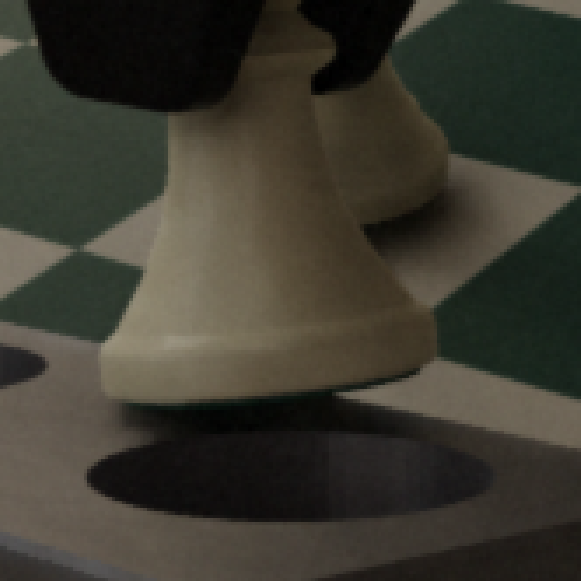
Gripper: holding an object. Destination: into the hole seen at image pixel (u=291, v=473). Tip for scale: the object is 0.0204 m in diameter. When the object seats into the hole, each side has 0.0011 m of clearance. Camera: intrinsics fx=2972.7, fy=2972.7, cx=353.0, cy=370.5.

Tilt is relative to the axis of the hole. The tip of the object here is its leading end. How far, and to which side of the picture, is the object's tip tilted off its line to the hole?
6° to the right
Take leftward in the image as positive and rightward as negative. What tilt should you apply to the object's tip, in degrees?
6°
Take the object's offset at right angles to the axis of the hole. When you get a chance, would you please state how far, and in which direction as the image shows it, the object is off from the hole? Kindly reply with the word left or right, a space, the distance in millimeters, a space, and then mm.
left 1 mm
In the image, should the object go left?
No
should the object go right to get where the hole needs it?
yes
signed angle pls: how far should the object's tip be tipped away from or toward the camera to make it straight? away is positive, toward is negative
+4°
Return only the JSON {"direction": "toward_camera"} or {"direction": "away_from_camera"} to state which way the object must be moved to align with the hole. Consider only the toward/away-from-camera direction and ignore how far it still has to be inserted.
{"direction": "toward_camera"}
